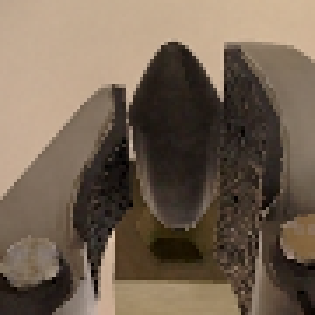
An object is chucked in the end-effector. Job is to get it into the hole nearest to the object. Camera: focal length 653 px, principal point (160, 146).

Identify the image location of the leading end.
(180, 222)
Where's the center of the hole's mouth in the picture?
(179, 225)
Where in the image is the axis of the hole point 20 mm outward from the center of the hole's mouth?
(184, 187)
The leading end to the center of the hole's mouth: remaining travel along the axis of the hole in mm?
3 mm
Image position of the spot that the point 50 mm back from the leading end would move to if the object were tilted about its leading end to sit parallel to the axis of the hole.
(196, 106)
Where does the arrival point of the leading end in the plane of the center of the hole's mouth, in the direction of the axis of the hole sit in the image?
(179, 227)
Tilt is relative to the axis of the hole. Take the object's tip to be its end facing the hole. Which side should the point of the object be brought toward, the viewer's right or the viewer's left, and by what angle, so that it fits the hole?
The viewer's left, 6°
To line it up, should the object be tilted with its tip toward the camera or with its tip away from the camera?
Tilt it 8° with its tip away from the camera.
